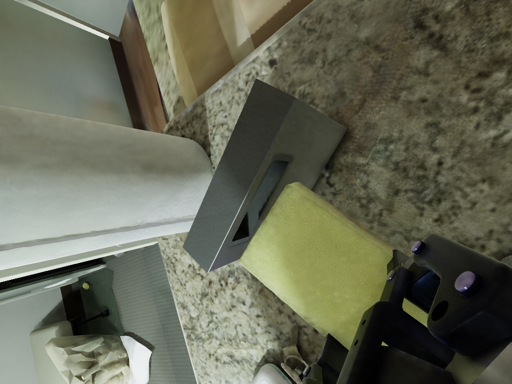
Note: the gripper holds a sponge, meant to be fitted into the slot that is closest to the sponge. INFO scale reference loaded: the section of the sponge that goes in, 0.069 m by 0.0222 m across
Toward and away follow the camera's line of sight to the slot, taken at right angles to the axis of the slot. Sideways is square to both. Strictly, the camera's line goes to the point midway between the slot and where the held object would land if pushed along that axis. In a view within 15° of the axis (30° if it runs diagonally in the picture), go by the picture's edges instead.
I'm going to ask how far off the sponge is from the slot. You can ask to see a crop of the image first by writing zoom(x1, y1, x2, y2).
zoom(130, 80, 400, 350)
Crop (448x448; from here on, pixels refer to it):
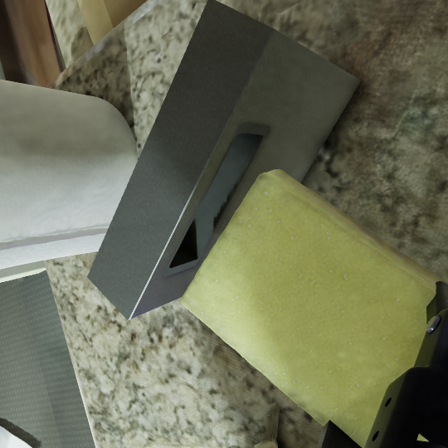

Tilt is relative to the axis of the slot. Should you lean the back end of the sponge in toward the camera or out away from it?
toward

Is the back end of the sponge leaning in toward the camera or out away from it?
away

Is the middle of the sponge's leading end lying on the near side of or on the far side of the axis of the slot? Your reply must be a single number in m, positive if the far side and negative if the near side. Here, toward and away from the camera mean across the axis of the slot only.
-0.004

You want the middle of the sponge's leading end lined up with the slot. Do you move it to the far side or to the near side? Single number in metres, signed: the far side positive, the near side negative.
+0.004

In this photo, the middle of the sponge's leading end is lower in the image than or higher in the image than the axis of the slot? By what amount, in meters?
lower, 0.008 m

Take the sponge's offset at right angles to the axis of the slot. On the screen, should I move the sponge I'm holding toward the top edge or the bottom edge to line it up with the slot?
top

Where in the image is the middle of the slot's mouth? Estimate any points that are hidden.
(215, 202)

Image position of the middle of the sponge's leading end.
(225, 235)

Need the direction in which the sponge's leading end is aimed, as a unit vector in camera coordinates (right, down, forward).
[-0.77, -0.57, 0.30]

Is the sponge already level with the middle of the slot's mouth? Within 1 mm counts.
no

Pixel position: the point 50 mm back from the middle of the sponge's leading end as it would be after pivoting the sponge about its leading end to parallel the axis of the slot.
(323, 313)

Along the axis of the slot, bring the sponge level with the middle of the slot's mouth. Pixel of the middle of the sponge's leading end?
(200, 215)

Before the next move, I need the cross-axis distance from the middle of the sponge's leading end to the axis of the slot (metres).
0.009 m
